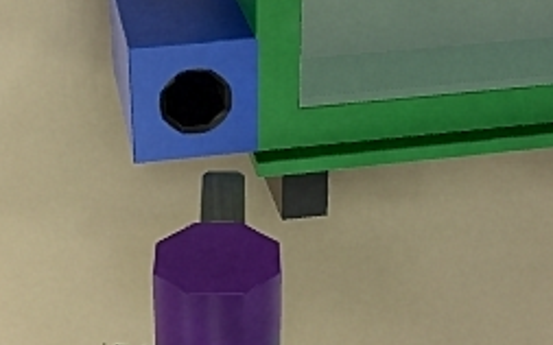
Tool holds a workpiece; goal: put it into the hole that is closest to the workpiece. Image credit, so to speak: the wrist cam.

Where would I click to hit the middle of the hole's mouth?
(195,101)
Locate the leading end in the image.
(223,184)
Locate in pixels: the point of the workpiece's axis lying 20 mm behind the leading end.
(222,243)
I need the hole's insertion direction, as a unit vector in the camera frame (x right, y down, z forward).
[-0.19, -0.46, 0.87]
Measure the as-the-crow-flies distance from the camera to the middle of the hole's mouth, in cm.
24.6 cm
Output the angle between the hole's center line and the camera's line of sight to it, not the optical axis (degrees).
29°
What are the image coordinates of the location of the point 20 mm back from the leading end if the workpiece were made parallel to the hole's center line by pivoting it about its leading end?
(243,243)
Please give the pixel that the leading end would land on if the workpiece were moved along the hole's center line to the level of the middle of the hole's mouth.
(194,102)
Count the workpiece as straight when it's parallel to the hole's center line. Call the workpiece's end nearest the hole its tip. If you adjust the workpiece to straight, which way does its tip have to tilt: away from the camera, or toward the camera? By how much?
Toward the camera, 4 degrees
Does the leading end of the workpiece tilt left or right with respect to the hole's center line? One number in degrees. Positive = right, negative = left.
+10
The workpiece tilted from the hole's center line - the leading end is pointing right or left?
Right
